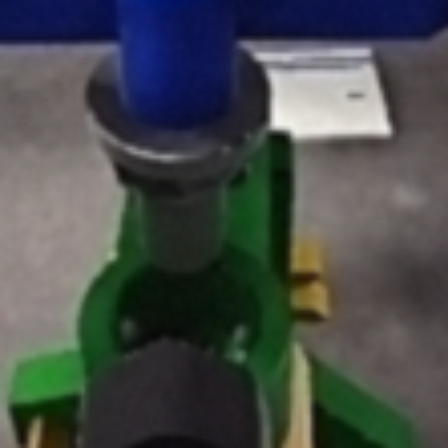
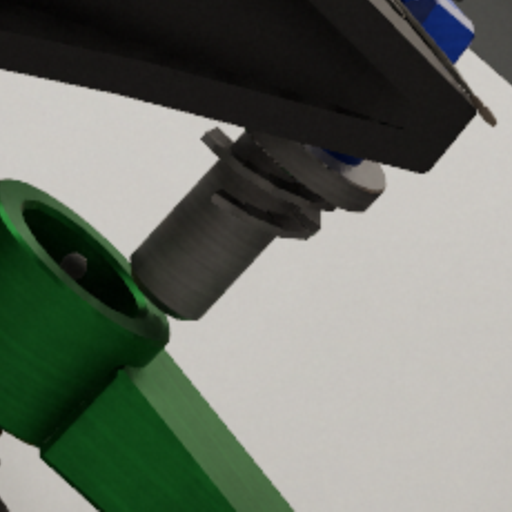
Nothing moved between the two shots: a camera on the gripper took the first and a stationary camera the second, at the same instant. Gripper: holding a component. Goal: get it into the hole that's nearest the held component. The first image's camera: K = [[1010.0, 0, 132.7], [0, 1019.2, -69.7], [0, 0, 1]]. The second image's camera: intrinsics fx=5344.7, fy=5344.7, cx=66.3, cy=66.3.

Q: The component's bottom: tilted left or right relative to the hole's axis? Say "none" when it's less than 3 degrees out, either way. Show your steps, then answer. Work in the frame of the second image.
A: Bottom at [158, 294]
30 mm back along its center line: [313, 126]
If it were straight, that would be at [316, 126]
The difference has a component of 2.2 px left
At about 8.0 px/mm, that's 2.2 / 8.0 = 0.3 mm
Its back end leans asin(0.3 / 30) = 1° that way, so its bottom points right
So: none
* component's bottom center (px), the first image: [182, 245]
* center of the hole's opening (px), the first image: [184, 317]
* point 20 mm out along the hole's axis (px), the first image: [177, 218]
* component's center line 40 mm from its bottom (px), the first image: [176, 30]
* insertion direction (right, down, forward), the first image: [0.07, 0.84, 0.54]
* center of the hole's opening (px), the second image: [84, 259]
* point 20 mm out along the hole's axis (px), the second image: [188, 147]
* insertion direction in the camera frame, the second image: [-0.65, 0.71, 0.25]
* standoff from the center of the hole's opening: 2.9 mm
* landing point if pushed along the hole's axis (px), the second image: [143, 310]
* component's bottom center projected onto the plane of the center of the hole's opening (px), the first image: [183, 258]
